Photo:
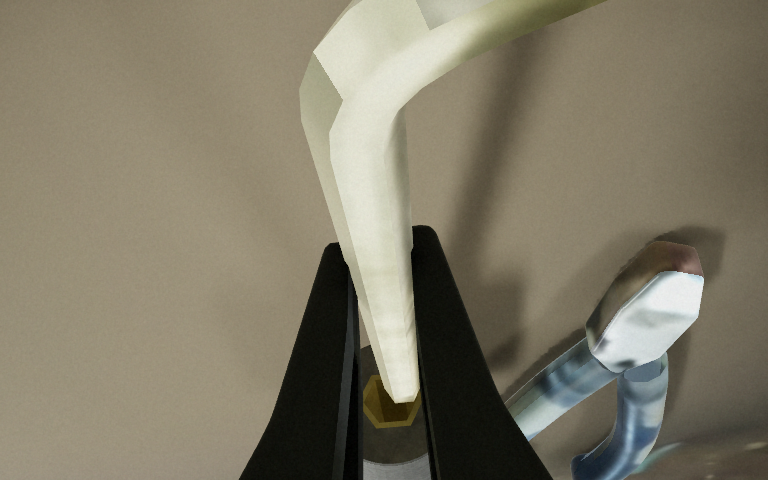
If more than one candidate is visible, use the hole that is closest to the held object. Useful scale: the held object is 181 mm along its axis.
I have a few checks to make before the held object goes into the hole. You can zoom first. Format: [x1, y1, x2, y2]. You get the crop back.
[330, 320, 490, 480]
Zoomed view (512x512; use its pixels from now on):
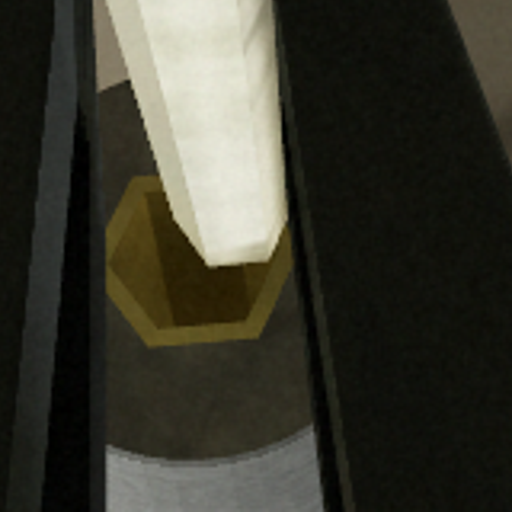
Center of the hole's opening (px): (194, 255)
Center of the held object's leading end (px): (233, 211)
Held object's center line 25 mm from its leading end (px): (223, 154)
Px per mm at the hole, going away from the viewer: 11.6
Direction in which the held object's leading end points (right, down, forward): [0.05, 0.32, 0.95]
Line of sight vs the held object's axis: 9°
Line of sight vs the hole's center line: 24°
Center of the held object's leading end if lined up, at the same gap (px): (192, 243)
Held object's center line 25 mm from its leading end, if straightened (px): (209, 66)
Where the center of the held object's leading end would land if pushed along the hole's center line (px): (235, 223)

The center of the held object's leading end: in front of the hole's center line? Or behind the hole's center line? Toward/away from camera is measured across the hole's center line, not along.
Behind

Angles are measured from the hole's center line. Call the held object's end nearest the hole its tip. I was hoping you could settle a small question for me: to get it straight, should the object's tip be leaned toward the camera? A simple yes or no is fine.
Yes

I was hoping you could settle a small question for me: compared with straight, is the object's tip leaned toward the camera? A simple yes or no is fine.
No
